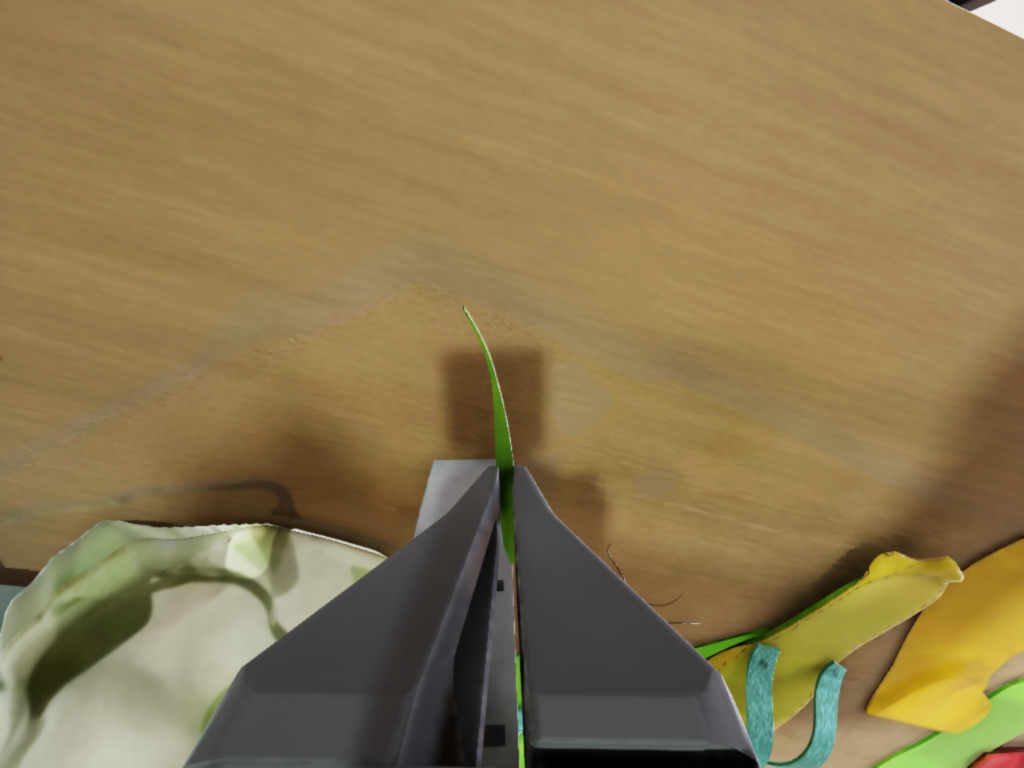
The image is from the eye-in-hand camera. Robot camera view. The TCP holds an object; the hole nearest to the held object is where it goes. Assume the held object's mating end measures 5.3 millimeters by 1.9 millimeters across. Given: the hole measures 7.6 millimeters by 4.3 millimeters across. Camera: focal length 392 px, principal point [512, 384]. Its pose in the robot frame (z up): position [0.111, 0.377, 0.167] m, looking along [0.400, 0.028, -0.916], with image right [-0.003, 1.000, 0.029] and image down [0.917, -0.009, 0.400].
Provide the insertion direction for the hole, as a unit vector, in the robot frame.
[1.00, 0.00, 0.00]

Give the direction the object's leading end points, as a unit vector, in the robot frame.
[1.00, 0.09, -0.01]

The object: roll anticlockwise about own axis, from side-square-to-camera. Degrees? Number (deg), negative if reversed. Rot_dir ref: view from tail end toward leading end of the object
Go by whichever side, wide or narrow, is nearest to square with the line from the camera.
-5

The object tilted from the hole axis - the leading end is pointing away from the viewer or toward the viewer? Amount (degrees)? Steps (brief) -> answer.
If it were straight, the object would be seen about 42° from end-on
It's seen about 42° from end-on
Its tail end leans 42 - 42 = 0°
Final answer: 0°

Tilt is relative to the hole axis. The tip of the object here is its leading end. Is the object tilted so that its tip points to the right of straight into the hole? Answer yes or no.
yes

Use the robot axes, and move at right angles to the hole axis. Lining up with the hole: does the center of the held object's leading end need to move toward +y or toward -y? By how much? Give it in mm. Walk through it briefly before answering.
Move to the right ≈ -7.1 mm, along [0.00, 1.00, 0.00]
Move away from the viewer ≈ 1.2 mm, along [0.00, 0.00, -1.00]
y: -7.1 × 1.0 + 1.2 × 0.0 = -7.1 mm
Final answer: 7.1 mm -y

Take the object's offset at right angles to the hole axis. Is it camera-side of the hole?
Yes.

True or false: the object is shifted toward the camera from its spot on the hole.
True

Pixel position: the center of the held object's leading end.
[513, 560]

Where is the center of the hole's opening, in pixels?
[492, 585]

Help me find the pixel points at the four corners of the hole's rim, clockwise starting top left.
[480, 580], [503, 580], [503, 591], [480, 591]

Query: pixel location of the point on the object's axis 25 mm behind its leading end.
[506, 498]

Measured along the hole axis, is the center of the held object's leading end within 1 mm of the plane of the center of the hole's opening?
No

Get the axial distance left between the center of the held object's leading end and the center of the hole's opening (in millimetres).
12.4

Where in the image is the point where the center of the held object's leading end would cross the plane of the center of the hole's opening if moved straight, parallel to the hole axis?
[513, 588]
